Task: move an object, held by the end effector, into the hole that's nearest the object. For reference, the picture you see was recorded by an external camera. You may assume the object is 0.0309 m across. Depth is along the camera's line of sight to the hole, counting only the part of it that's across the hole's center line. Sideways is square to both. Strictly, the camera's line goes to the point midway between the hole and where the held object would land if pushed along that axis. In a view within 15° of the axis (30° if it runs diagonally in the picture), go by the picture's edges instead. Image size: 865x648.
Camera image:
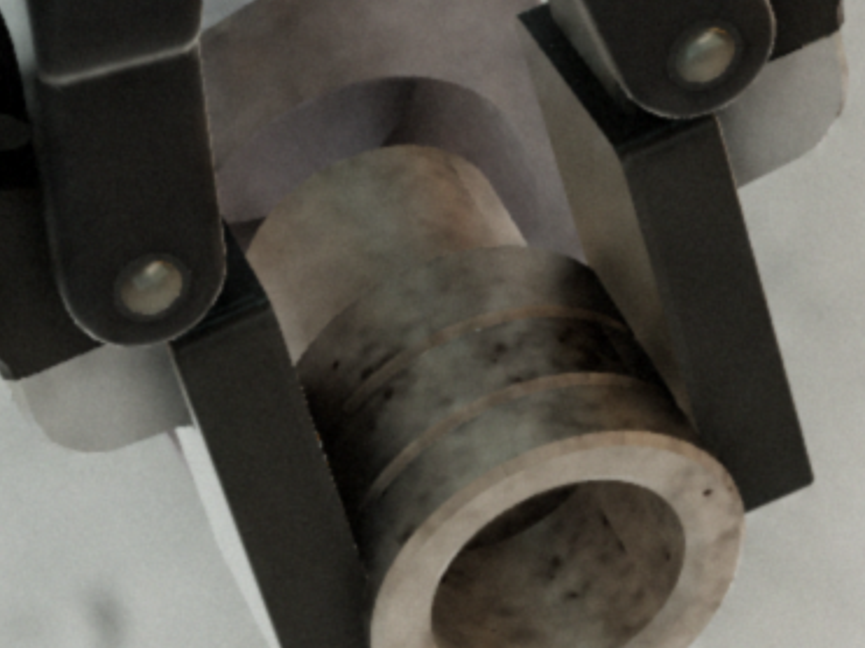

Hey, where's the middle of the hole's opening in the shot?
(359, 237)

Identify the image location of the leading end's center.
(368, 252)

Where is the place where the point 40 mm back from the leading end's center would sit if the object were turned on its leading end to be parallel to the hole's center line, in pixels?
(553, 549)

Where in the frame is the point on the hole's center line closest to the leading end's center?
(370, 255)

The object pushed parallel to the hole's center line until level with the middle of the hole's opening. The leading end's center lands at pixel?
(357, 234)

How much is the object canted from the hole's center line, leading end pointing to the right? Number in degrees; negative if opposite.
1

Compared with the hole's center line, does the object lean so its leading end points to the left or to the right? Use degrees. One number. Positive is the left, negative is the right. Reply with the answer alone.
-1

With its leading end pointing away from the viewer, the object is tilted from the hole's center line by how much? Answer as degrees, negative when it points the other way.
-3

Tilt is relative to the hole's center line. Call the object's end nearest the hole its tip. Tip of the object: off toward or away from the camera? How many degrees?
Toward, 3°

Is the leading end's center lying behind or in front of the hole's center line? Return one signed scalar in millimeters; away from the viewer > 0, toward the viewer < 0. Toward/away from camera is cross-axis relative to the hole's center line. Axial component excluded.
-0.5
